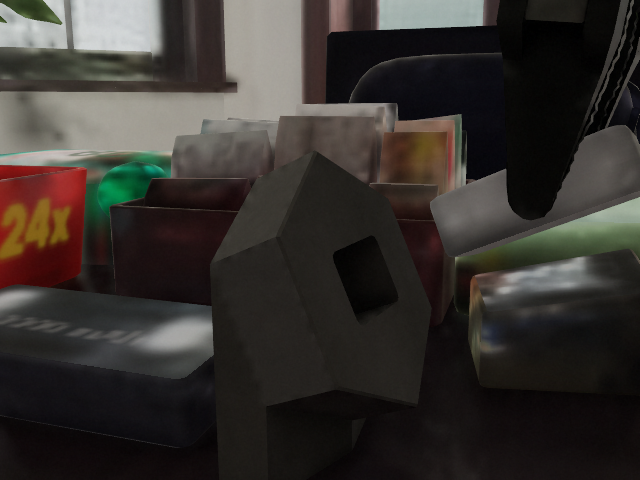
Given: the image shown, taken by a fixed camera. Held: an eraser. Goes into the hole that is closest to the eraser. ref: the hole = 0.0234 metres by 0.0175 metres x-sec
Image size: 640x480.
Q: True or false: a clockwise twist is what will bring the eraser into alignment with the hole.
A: False

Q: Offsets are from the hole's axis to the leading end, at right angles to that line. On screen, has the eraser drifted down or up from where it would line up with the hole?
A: Up

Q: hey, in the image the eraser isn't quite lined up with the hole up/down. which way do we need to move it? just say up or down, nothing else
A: down

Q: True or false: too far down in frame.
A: False

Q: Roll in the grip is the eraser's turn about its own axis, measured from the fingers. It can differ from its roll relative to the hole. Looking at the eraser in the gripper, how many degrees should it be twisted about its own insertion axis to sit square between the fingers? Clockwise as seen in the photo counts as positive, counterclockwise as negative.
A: -7.7°

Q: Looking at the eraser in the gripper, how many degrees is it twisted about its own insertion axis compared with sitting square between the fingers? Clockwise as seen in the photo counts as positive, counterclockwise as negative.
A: 7.7°

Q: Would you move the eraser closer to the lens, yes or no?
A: Yes

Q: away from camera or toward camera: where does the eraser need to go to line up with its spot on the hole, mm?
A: toward camera, 5.6 mm

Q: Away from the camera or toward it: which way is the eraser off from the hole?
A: away
